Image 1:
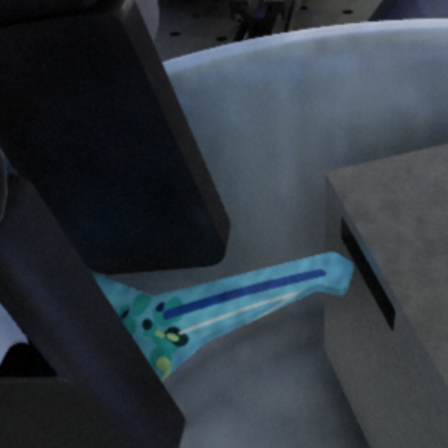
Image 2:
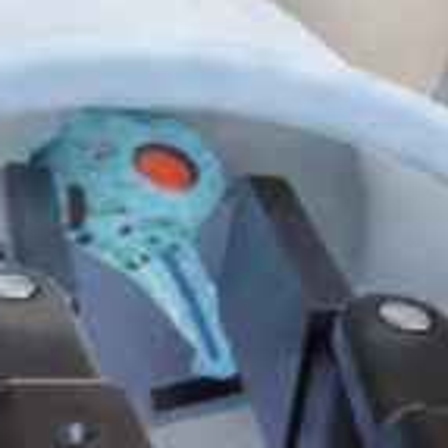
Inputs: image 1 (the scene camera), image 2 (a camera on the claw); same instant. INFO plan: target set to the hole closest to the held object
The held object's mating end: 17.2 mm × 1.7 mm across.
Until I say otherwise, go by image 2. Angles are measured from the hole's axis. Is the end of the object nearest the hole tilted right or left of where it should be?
right

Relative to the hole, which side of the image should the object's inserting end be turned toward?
Left

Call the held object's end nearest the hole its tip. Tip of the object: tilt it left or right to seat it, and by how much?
Left by 6.7°

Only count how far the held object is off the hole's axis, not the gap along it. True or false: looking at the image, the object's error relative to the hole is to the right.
True

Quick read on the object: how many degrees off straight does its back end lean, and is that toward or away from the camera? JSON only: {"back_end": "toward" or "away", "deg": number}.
{"back_end": "toward", "deg": 3.6}
